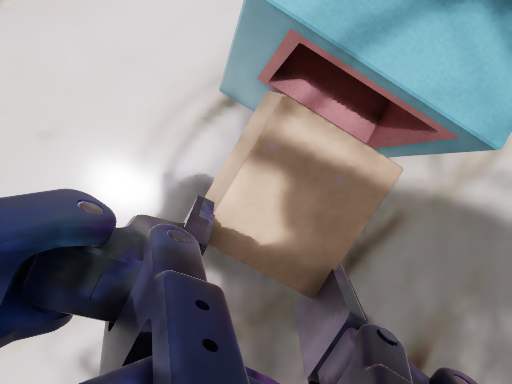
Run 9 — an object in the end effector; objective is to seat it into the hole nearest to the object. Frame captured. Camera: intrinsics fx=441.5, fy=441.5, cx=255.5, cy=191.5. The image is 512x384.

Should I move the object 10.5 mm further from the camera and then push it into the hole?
Not yet. That move goes the wrong way. Tilt the object's rear end 2.4° to the right and 11.5° nearer to the camera, pivoting on its leading end. Twist it 2.9° anticlockwise, as seen from its rear end. Shift the object 10.5 mm nearer to the camera. Then guide it straight in.
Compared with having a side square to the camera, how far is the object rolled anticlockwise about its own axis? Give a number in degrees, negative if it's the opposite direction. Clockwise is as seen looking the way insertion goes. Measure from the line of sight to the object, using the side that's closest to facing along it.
-14.3
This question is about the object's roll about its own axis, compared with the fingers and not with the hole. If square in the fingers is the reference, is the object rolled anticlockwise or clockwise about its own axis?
Clockwise
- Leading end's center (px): (327, 123)
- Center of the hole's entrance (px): (339, 103)
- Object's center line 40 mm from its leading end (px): (265, 223)
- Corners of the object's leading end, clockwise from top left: (267, 89), (284, 93), (405, 168), (356, 144)
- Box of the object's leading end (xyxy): [267, 89, 405, 168]
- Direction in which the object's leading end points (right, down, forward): [0.51, -0.84, -0.18]
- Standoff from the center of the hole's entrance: 5.0 mm
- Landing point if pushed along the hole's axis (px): (334, 111)
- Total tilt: 11.8°
